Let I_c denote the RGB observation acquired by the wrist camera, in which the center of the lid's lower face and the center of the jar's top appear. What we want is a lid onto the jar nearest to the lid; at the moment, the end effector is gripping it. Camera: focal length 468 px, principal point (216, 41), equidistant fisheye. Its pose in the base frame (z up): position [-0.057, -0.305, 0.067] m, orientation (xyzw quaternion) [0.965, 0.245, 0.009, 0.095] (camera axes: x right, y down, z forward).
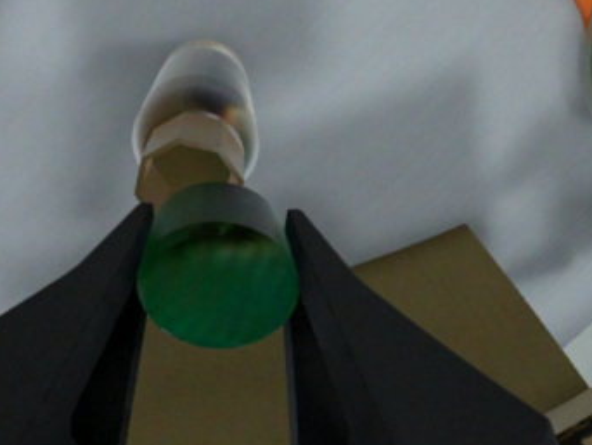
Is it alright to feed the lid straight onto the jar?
Not yet. Swing the lid's back end 7° away from the camera, pivoting on its leading end. Move the lid 8.3 mm left and 9.9 mm toward the camera. Then slide it straight on.
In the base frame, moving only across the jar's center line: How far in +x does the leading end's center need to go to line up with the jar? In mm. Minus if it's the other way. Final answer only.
-11.4
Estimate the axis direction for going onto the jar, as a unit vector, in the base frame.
[0.00, 0.00, -1.00]
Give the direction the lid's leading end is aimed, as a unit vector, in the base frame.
[0.05, -0.12, -0.99]
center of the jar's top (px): (188, 189)
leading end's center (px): (217, 242)
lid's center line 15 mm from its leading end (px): (216, 275)
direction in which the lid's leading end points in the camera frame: [0.02, -0.06, 1.00]
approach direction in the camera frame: [0.03, -0.19, 0.98]
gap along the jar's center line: 6.6 mm
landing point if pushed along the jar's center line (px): (218, 227)
